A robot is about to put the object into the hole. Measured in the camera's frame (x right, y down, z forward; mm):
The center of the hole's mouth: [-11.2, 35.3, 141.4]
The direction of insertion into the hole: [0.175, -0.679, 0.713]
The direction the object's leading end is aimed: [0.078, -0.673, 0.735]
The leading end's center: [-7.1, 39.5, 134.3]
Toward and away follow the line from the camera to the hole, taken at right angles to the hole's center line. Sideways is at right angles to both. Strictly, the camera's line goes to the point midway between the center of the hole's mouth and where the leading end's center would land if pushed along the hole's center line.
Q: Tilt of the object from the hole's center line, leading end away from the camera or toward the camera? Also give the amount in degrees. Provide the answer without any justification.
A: Away, 2°

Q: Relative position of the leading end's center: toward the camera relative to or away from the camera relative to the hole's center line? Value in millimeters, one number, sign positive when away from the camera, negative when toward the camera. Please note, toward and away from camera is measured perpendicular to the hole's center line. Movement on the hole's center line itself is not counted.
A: -2.7

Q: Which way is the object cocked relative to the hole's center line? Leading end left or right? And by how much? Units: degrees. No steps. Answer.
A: Left, 5°

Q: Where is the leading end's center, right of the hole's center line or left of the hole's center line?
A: Right
